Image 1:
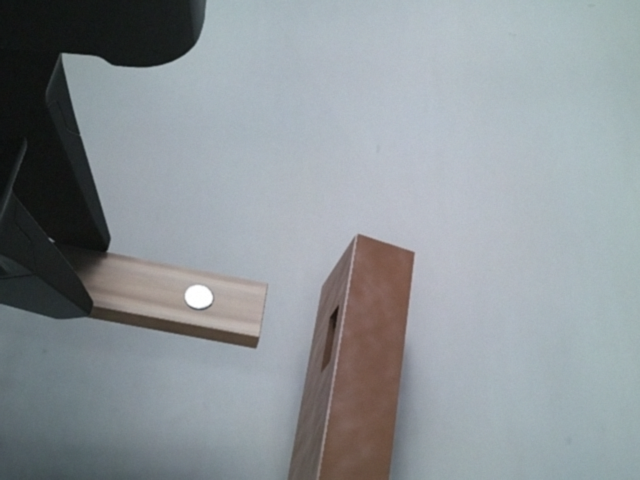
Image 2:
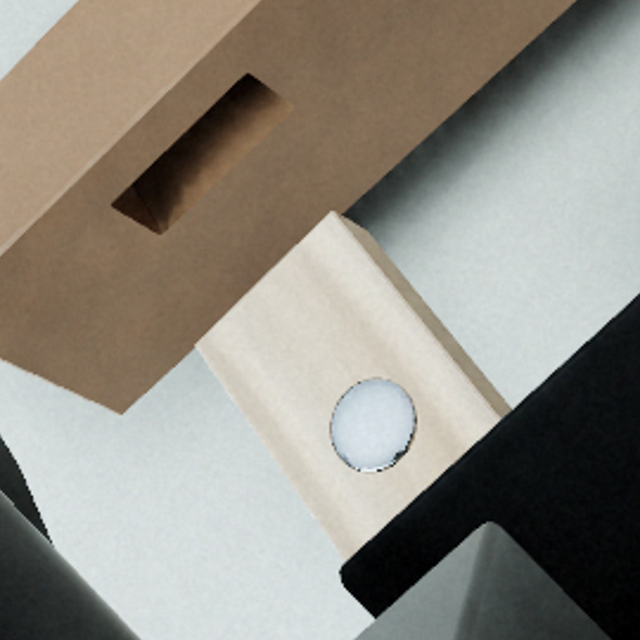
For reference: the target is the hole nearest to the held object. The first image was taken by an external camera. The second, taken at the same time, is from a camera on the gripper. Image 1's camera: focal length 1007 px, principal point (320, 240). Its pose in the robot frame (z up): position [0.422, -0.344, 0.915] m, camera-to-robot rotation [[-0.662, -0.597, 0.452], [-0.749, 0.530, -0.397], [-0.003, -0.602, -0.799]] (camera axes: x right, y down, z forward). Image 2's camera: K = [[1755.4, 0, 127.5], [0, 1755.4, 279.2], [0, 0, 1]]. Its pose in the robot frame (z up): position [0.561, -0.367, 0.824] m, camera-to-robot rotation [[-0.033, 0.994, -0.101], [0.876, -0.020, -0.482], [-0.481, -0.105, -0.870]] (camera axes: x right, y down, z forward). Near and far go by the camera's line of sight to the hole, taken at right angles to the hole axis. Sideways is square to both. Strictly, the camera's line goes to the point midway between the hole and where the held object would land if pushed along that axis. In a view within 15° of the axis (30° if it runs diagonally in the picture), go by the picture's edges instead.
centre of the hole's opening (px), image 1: (329, 338)
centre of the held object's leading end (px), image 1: (262, 315)
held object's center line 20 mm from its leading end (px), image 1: (190, 302)
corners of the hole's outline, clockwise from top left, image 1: (339, 303), (329, 361), (320, 374), (329, 317)
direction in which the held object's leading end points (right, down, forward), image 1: [0.98, 0.19, 0.09]
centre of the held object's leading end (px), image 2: (280, 287)
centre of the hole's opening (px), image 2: (202, 156)
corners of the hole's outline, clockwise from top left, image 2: (108, 205), (247, 71), (296, 107), (160, 236)
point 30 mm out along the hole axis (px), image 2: (333, 372)
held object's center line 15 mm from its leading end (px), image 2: (371, 407)
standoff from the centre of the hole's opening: 20.5 mm
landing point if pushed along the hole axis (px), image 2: (194, 145)
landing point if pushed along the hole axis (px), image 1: (331, 337)
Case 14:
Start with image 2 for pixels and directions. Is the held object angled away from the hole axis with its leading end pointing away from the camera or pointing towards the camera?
towards
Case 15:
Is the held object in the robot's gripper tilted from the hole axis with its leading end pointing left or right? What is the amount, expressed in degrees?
5° left
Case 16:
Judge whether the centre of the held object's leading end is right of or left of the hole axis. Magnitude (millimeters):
0.1 mm left
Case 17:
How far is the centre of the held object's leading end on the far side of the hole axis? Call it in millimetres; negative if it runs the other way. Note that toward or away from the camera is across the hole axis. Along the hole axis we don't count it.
-2.0
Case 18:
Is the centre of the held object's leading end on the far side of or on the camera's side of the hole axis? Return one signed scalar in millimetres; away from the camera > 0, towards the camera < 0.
-2.0
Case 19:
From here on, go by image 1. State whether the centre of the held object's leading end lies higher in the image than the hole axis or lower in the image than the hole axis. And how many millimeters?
0.6 mm higher
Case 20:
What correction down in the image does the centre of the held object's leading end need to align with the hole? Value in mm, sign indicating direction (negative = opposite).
0.6
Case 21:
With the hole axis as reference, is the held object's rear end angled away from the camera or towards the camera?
away
